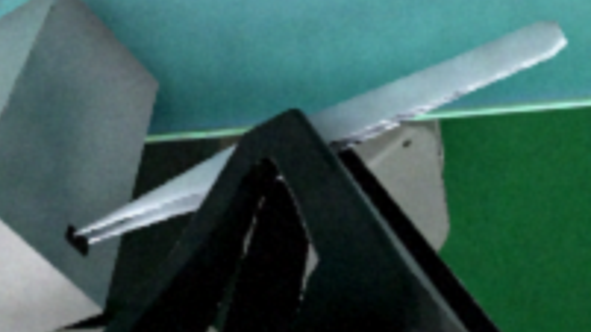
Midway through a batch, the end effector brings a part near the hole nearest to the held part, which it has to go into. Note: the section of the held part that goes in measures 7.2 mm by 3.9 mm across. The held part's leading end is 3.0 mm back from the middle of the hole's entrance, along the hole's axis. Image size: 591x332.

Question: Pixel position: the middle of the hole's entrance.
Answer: [77, 240]
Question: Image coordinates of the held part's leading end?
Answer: [82, 238]
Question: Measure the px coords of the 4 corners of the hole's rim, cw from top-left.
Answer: [69, 222], [90, 242], [86, 258], [64, 238]
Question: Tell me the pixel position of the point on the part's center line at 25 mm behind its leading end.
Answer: [167, 201]
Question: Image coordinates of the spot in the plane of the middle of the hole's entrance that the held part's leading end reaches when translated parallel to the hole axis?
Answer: [72, 242]
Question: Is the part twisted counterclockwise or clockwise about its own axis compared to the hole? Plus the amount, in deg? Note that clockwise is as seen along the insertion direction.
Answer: Can't tell exactly from this view: somewhere between 4.0° clockwise and 31.0° counterclockwise. A closer look or another angle would help.
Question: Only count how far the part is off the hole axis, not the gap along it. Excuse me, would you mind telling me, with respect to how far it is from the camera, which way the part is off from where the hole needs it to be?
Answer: Too near the camera
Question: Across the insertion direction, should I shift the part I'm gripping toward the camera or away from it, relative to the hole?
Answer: I should shift it away from the camera.
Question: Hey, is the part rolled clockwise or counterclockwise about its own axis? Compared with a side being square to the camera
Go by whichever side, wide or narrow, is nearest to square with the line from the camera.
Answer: clockwise
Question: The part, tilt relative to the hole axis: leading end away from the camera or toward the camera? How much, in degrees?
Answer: 1.2° toward
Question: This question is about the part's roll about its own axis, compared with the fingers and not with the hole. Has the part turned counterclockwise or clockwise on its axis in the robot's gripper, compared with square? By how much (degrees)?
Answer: Unclear from this view: somewhere between 9.0° clockwise and 25.0° counterclockwise. I'd look again from closer, or from another side.
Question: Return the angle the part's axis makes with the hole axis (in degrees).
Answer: 1.3
